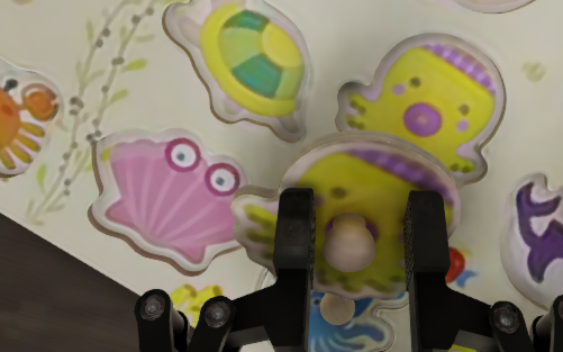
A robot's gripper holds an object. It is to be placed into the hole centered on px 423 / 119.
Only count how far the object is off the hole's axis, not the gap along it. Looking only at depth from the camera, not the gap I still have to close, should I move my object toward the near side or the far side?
Toward the near side.

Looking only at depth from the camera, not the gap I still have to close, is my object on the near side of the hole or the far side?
It's on the far side.

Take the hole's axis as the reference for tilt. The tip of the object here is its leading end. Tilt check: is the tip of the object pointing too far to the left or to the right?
right

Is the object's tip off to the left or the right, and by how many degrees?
The right, 3°

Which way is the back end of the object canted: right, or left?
It's canted left.

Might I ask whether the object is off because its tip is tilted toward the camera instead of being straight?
Yes

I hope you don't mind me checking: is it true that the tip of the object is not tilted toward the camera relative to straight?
No

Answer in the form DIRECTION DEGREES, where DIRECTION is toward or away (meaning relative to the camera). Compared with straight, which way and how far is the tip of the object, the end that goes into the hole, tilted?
toward 18

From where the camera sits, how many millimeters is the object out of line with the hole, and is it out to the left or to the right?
27.7 mm, to the left

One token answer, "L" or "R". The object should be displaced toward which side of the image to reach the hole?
R
